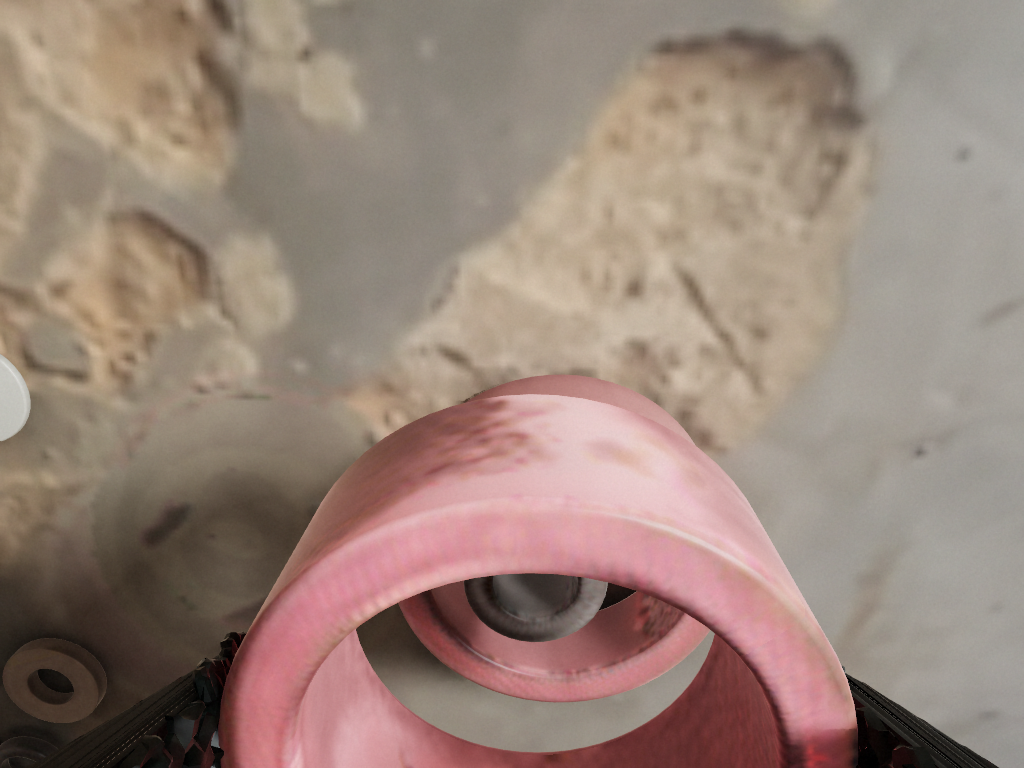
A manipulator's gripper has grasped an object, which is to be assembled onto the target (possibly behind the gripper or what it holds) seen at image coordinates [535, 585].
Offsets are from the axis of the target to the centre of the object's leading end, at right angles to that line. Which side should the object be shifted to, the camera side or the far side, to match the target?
The far side, 16.3 mm.
